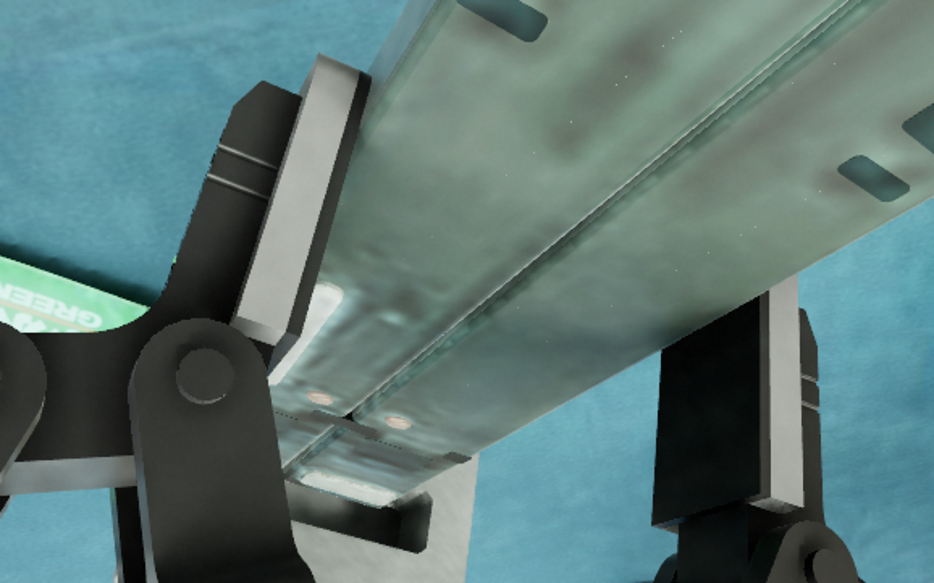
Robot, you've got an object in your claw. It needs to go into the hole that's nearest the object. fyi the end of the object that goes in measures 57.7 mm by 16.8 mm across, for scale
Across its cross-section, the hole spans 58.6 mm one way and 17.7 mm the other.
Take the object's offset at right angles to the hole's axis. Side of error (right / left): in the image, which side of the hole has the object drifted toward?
Left

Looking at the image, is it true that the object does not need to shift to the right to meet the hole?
No

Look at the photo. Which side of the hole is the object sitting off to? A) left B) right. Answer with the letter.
A

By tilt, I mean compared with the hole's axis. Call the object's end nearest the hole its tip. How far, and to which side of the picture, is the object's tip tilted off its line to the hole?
2° to the right

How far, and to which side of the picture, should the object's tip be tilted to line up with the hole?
2° to the left

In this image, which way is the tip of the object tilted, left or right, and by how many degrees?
Right, 2 degrees

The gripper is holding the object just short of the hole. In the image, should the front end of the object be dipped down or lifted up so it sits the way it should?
down

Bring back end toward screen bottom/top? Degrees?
Toward screen top, 3°

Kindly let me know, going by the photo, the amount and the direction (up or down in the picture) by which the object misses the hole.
Up, 7.1 mm

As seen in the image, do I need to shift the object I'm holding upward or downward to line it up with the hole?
downward
